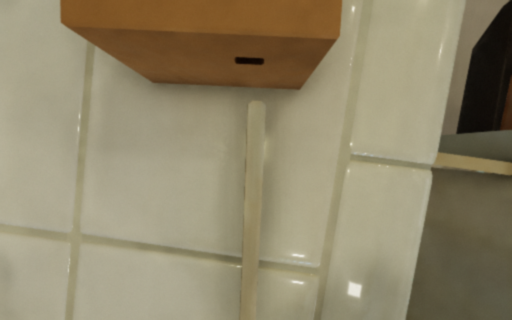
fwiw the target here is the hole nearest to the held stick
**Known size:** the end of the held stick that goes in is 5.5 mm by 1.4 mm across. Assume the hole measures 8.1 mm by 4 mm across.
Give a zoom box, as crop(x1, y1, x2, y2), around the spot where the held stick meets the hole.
crop(150, 20, 370, 240)
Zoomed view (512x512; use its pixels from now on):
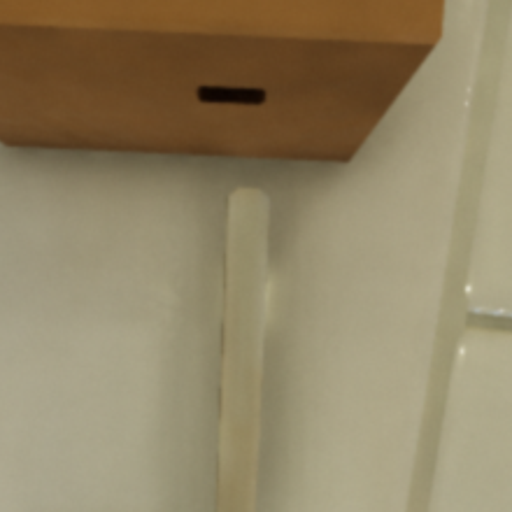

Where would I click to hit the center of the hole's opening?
[231, 95]

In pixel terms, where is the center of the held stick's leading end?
[249, 189]

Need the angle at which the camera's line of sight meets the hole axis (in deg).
66 degrees

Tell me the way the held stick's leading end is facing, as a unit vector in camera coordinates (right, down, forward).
[0.05, -0.99, -0.14]

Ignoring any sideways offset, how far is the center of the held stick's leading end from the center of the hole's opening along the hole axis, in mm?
11 mm

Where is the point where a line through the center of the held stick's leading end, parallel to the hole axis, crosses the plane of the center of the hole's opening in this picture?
[253, 97]

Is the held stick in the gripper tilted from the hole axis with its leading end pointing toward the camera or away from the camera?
toward

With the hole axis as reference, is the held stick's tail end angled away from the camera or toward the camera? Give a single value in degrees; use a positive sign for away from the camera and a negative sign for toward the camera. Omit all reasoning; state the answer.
5

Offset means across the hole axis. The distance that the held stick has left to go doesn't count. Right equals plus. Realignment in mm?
-3 mm
